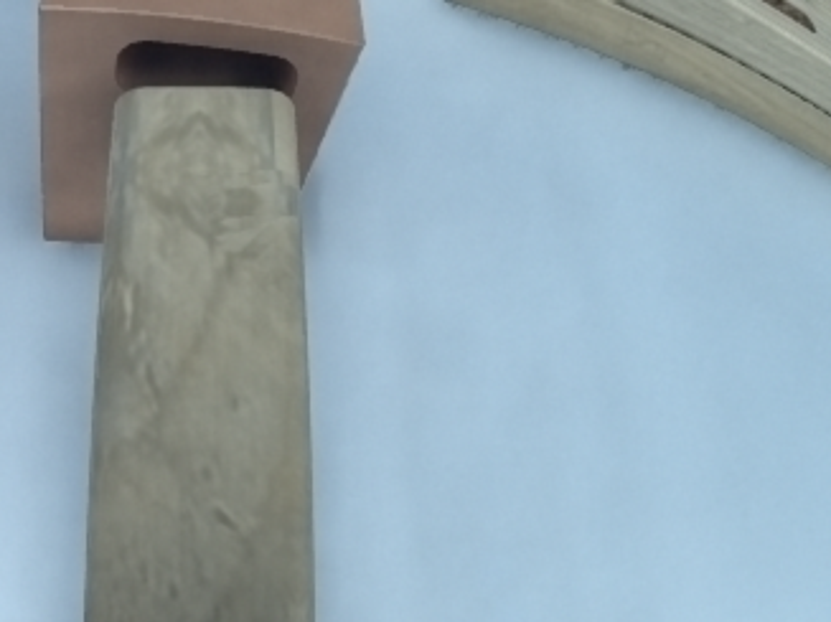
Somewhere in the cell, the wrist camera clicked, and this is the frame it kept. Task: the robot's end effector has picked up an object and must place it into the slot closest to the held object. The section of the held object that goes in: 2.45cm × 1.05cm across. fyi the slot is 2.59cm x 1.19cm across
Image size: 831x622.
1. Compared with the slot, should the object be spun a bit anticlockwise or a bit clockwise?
clockwise
